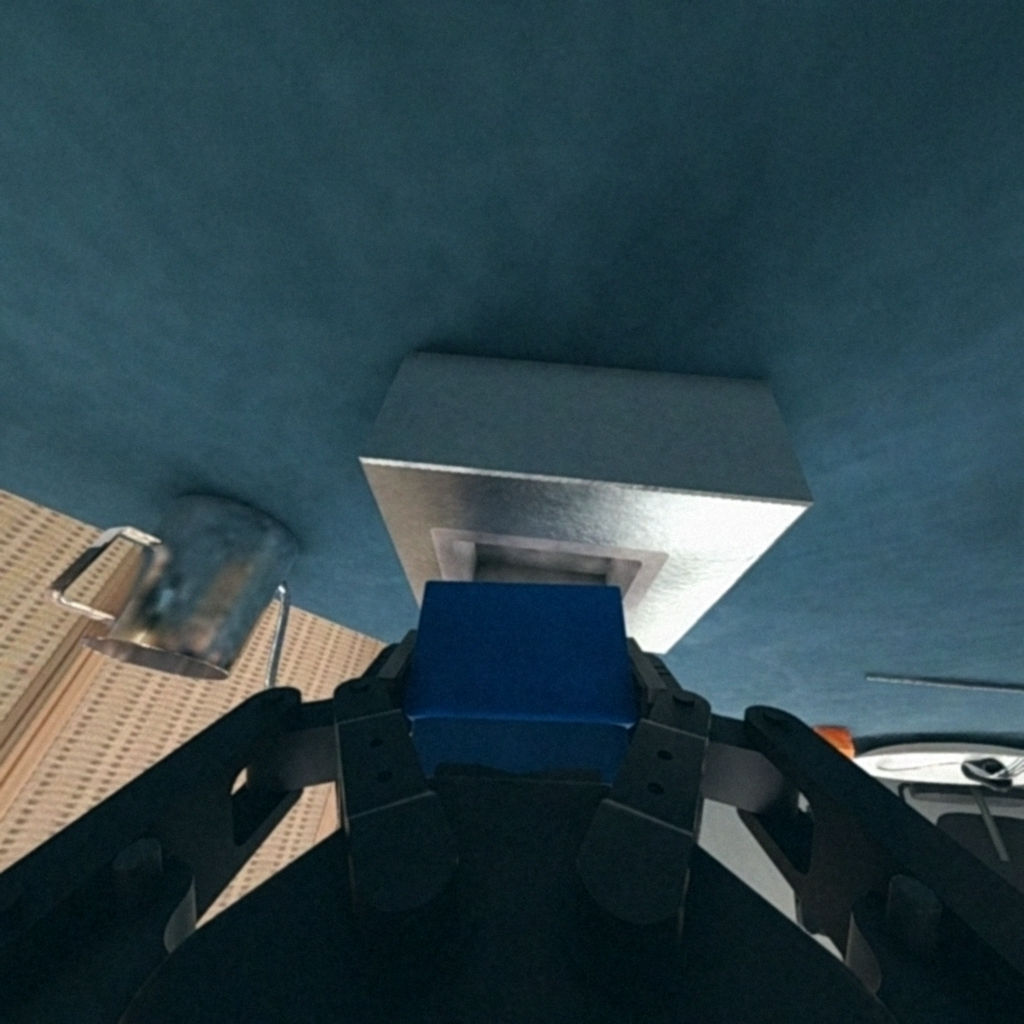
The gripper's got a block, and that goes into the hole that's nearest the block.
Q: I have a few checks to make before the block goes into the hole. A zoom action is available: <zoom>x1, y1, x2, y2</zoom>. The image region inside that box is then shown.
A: <zoom>390, 540, 770, 920</zoom>
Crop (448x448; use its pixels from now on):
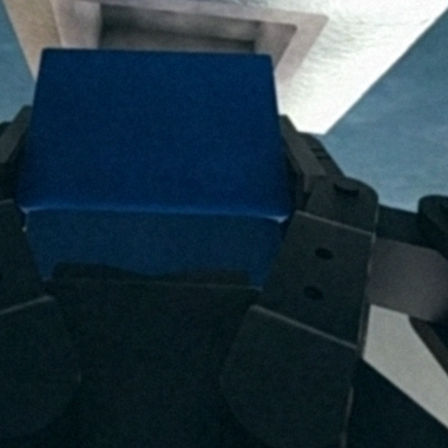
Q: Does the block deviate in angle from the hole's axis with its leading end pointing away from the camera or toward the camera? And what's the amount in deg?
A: Toward, 1°
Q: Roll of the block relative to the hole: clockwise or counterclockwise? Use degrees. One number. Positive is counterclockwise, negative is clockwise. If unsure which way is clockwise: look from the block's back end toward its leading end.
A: 1
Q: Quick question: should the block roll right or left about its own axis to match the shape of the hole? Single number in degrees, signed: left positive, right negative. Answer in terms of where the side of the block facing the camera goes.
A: -1
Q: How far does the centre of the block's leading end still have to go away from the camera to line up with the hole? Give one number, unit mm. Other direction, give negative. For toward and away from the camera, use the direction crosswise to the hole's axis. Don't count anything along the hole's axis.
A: -1
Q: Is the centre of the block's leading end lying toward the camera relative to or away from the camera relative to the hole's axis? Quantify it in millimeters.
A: Away, 1 mm
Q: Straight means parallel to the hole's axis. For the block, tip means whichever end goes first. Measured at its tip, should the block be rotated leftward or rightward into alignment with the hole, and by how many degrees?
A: Rightward, 5°
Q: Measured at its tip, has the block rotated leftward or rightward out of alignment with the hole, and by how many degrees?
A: Leftward, 5°
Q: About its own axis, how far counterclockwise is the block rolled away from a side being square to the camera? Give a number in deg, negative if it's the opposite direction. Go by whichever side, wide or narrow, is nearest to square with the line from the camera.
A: 0
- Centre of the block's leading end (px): (154, 93)
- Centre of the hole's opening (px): (176, 61)
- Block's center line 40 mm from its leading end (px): (151, 233)
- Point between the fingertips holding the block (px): (153, 142)
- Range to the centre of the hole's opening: 16.8 cm
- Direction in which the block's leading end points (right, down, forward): [0.03, -0.81, 0.58]
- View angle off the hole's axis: 64°
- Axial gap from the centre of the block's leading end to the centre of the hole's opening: 12 mm
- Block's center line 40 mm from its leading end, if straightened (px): (139, 232)
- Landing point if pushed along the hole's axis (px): (158, 60)
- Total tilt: 5°
